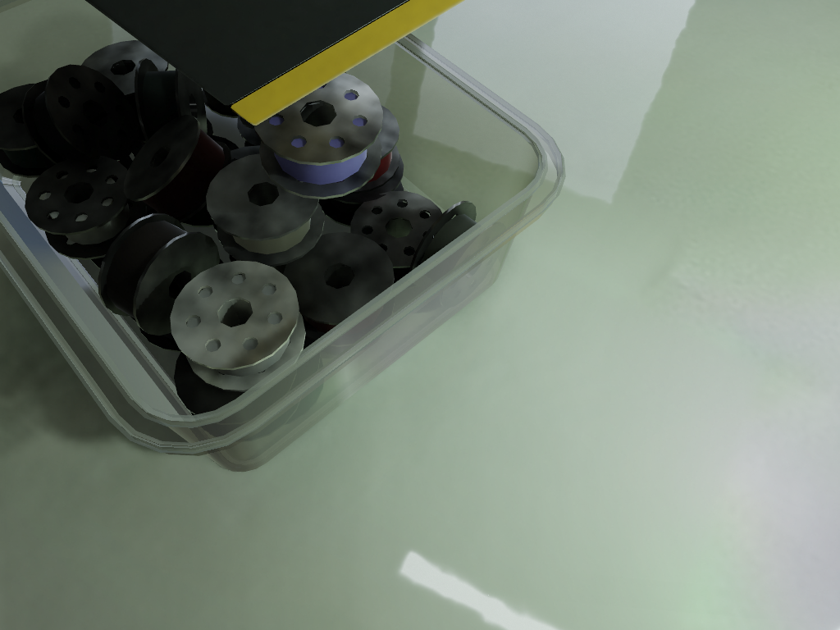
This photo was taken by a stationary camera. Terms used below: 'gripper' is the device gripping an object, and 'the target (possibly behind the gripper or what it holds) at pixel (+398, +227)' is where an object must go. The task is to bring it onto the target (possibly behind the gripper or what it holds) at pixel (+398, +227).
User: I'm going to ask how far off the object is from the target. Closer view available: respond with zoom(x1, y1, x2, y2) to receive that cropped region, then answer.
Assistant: zoom(200, 30, 550, 380)
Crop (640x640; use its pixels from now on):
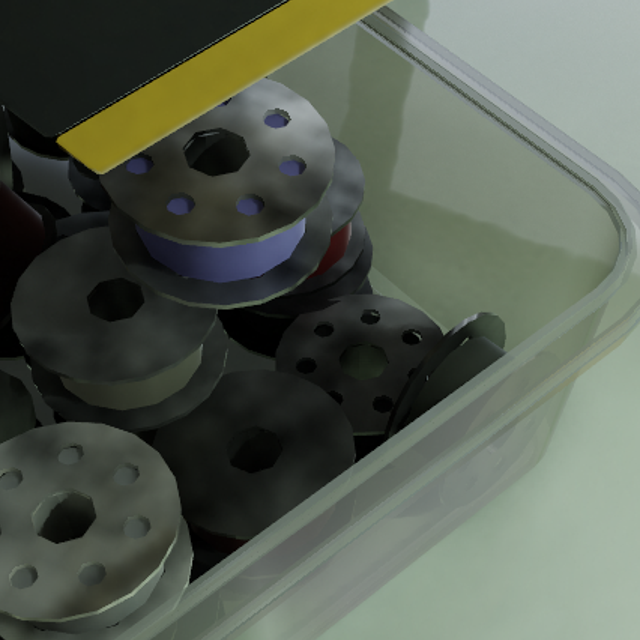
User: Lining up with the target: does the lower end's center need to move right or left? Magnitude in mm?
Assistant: 14 mm right
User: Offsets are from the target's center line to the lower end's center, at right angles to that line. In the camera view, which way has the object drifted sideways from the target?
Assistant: To the left
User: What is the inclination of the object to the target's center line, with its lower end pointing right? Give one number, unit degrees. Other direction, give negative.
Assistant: -2.9
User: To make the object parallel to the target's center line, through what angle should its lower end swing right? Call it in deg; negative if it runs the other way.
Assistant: 2.9
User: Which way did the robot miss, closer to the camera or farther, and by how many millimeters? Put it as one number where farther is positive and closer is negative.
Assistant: -5 mm
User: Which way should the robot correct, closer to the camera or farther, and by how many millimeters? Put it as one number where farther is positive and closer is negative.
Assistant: +5 mm
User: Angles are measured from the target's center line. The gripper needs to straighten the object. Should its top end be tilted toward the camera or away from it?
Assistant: away
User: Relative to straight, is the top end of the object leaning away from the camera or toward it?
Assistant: It leans 2.9 degrees toward the camera.
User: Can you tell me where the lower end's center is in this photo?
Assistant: (221, 221)
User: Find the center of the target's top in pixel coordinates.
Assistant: (363, 360)
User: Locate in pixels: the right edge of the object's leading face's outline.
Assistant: (332, 219)
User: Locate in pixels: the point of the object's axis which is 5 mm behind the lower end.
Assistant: (218, 183)
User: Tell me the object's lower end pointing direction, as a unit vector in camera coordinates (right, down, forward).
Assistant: [-0.08, 0.48, 0.87]
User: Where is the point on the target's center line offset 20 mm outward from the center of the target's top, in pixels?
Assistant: (362, 237)
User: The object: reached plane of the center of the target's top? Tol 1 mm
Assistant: No
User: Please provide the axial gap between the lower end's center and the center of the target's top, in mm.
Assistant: 28
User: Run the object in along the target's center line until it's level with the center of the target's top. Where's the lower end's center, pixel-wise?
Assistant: (248, 403)
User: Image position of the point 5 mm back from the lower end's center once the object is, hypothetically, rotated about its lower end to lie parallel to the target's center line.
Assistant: (216, 181)
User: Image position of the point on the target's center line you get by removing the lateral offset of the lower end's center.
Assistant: (362, 175)
